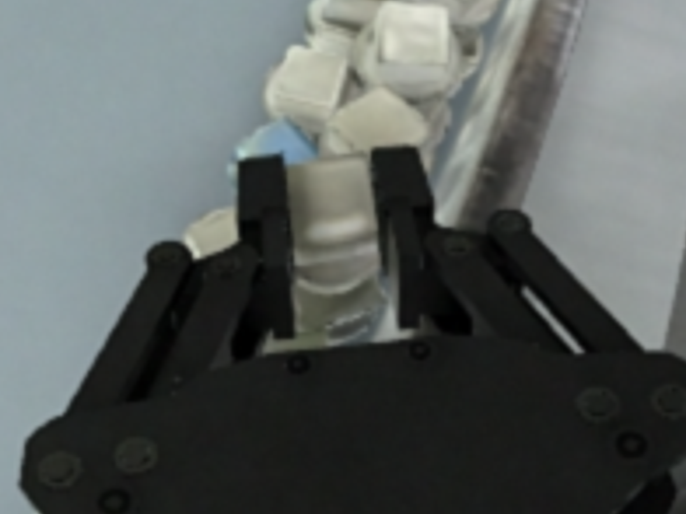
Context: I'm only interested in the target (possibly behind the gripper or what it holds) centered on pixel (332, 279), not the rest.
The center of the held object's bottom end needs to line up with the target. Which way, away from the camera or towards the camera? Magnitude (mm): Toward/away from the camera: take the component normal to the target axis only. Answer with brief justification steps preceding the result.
Lower end at (327, 252), target at (332, 279)
Gap along the axis ≈ 24.2 mm
Pushed straight on, it lands at (323, 287)
Its miss has a component of 9.6 px towards the camera
Scale that way ≈ 3.97 px/mm
Offset = 9.6 / 3.97 = 2.4 mm
=> 2.4 mm away
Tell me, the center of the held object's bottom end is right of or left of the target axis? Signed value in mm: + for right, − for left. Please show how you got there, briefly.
Lower end at (327, 252), target at (332, 279)
Gap along the axis ≈ 24.2 mm
Pushed straight on, it lands at (323, 287)
Its miss has a component of 7.5 px left
Scale that way ≈ 4.25 px/mm
Offset = 7.5 / 4.25 = 1.8 mm
=> -1.8
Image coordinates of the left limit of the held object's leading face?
(281, 247)
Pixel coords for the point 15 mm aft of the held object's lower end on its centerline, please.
(329, 225)
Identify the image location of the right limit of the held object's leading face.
(373, 257)
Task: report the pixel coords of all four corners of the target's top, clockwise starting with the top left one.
(275, 255), (357, 226), (390, 302), (306, 333)
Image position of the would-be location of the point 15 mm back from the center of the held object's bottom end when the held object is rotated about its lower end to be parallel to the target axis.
(330, 227)
